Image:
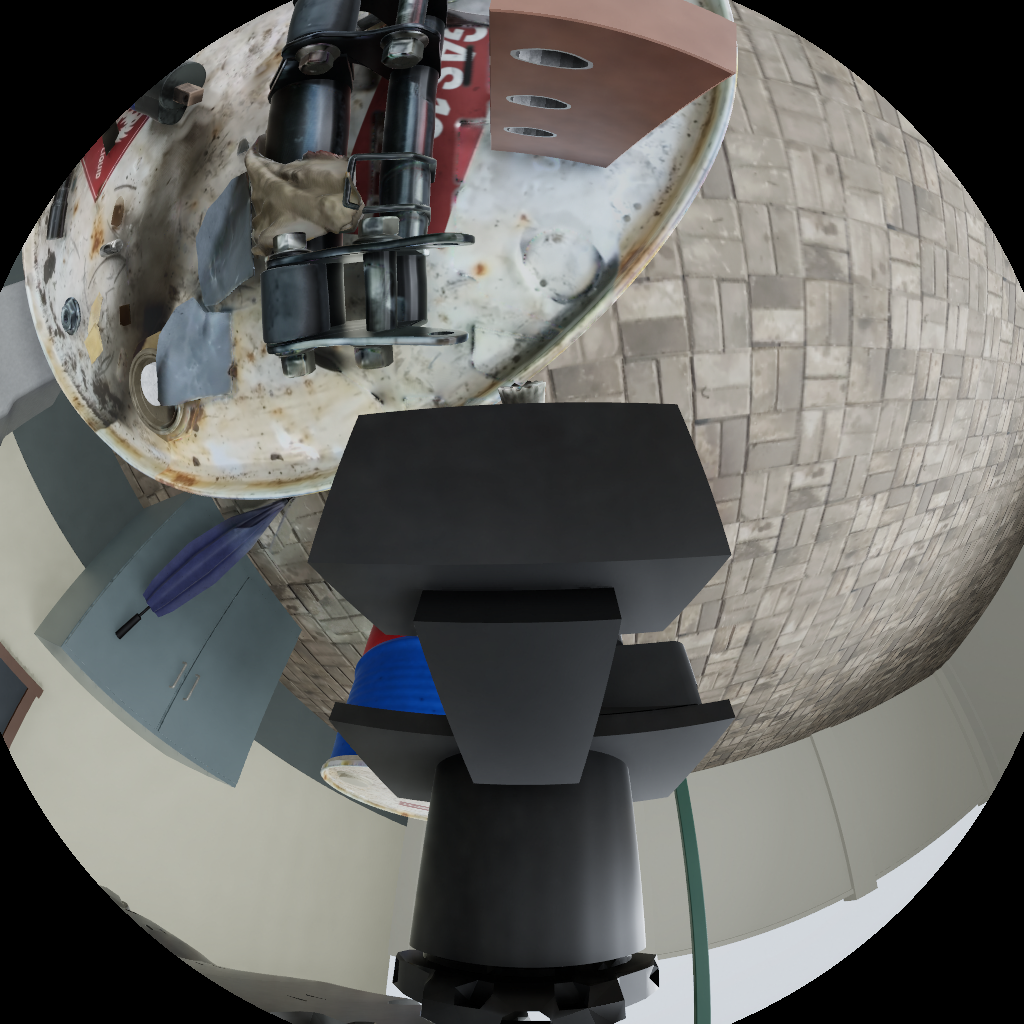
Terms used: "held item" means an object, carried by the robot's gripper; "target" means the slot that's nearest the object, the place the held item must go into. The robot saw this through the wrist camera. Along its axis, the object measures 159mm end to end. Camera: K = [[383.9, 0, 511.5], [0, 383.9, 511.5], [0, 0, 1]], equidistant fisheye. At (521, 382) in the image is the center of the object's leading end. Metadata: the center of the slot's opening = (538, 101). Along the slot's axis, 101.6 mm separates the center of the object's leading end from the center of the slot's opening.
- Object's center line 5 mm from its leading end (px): (522, 396)
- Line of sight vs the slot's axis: 63°
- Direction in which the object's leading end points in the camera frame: [-0.06, -0.80, -0.60]
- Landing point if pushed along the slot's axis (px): (560, 96)
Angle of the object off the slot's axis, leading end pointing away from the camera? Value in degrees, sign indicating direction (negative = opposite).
-3
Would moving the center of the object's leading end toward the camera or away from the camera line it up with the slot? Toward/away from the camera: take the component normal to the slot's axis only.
Away
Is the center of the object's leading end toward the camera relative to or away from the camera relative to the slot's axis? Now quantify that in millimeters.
Toward, 7 mm
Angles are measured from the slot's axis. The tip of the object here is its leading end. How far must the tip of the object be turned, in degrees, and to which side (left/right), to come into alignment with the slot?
10 degrees, right
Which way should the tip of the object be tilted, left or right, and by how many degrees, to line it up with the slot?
Right, 10 degrees
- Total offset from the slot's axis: 9 mm
